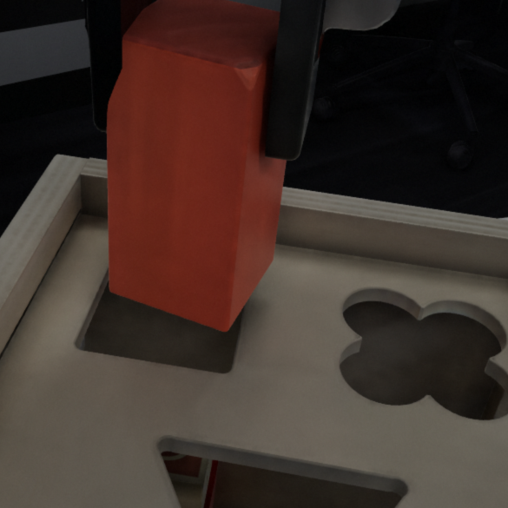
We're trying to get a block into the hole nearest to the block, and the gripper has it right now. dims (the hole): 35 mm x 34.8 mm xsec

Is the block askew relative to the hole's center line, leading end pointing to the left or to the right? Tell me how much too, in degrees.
1° right
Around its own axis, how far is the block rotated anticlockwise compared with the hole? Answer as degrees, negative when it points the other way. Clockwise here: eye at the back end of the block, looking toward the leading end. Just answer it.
-14
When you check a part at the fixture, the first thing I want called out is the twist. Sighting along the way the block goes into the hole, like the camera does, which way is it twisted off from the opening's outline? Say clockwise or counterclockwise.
clockwise
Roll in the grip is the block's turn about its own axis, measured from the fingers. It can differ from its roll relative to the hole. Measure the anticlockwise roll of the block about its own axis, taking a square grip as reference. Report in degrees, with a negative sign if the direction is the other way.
-13
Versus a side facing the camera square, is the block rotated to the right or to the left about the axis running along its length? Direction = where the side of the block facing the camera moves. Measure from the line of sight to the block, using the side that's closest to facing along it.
left
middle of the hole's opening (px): (167, 309)
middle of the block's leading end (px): (194, 276)
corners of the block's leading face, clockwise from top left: (166, 227), (274, 260), (226, 335), (106, 294)
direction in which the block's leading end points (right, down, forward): [-0.07, 0.81, 0.58]
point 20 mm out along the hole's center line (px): (171, 239)
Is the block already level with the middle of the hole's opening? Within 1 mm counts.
no
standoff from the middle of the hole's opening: 9 mm
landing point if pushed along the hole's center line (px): (191, 305)
